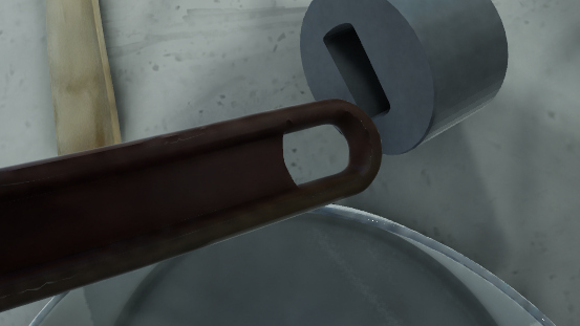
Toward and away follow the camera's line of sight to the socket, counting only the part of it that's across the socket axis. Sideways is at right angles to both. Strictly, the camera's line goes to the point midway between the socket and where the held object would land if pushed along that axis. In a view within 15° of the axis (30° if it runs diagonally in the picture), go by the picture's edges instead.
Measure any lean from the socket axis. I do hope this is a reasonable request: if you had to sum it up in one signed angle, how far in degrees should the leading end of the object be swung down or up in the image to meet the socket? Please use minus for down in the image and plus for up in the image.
+10°

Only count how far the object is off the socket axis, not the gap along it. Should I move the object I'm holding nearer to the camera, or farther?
I should move it farther.

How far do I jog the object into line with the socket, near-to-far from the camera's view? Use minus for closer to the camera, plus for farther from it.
+11.4 mm

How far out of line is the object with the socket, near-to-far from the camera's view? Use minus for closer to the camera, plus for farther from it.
-11.4 mm

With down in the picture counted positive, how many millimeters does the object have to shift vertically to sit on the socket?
-15.2 mm

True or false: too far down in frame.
True
